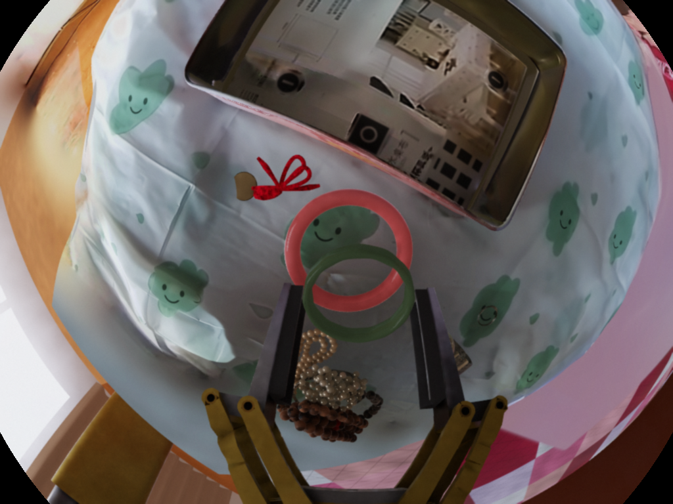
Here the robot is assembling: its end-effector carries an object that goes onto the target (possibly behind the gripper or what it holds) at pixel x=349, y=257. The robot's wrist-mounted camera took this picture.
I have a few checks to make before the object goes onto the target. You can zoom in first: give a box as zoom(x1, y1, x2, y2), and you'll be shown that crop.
zoom(170, 120, 470, 420)
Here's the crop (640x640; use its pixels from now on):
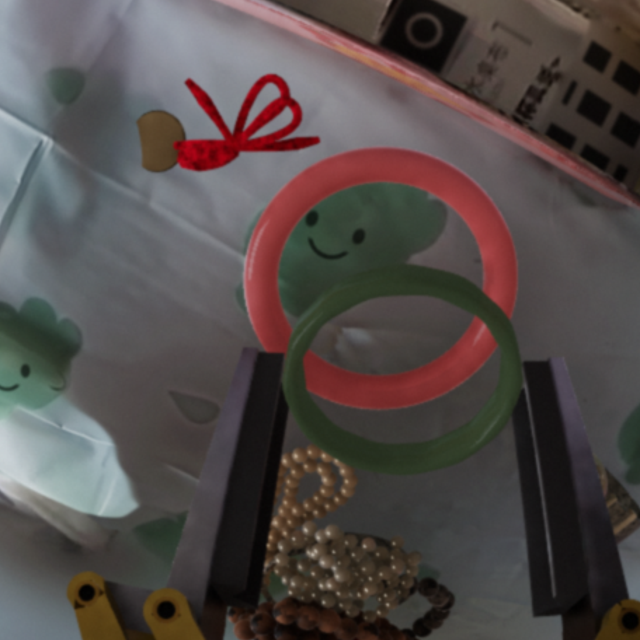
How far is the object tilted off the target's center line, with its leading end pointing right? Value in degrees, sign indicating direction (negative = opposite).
+3.4
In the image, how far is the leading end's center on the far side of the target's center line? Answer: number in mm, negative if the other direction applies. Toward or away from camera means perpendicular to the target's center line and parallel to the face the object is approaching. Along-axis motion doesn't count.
+21.9
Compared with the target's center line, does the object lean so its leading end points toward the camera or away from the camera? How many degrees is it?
6.6 deg toward
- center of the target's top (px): [382, 292]
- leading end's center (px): [402, 367]
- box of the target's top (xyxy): [246, 154, 515, 410]
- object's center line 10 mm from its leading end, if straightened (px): [405, 382]
